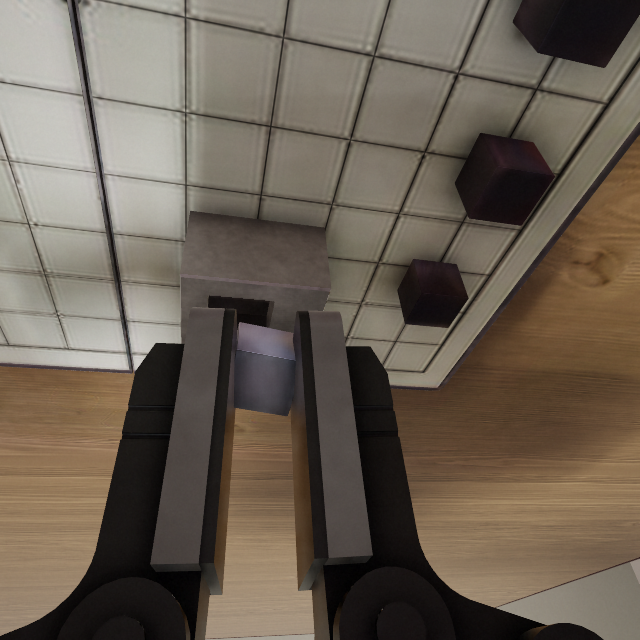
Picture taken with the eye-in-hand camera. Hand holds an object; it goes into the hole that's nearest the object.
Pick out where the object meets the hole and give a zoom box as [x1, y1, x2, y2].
[190, 270, 370, 450]
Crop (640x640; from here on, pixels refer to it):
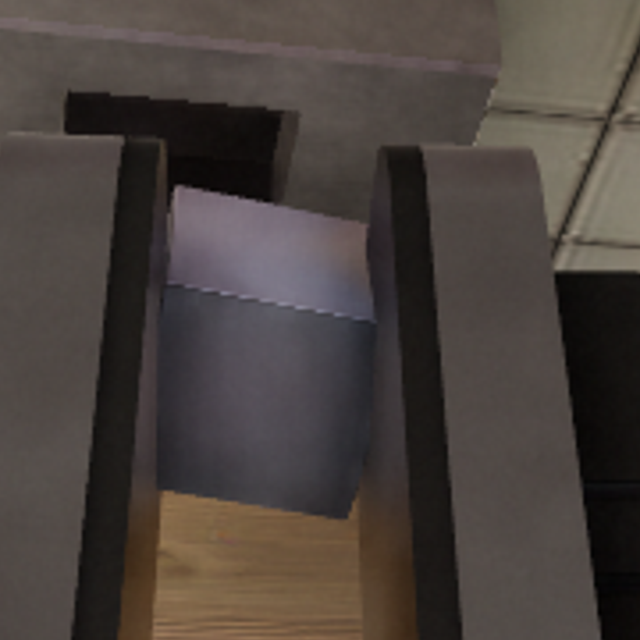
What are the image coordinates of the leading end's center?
[259, 298]
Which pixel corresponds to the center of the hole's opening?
[173, 174]
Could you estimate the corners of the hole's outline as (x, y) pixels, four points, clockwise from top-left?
[60, 89], [301, 111], [272, 249], [53, 233]
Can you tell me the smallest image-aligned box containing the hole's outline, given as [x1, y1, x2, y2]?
[53, 89, 301, 249]
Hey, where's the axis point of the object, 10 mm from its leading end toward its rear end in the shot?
[260, 400]
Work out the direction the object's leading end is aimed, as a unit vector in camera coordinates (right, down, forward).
[-0.11, -0.41, 0.90]
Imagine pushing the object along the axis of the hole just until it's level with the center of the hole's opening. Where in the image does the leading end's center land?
[260, 189]
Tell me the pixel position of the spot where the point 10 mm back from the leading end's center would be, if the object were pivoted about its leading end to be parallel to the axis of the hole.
[257, 468]
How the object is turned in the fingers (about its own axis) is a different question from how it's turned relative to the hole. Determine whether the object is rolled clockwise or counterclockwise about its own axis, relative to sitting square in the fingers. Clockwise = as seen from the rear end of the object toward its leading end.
clockwise
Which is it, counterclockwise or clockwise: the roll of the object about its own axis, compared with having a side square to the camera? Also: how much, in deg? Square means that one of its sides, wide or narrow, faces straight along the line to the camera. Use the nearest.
14 degrees clockwise
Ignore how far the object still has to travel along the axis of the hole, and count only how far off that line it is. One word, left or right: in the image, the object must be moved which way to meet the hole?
left
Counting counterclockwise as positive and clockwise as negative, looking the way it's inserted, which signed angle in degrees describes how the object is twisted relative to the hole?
-6°
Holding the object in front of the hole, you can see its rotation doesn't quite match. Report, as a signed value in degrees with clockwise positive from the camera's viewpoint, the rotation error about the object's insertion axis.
+6 degrees
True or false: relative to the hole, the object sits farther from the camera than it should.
True
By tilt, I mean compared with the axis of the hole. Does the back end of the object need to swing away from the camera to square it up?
Yes
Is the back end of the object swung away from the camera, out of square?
No
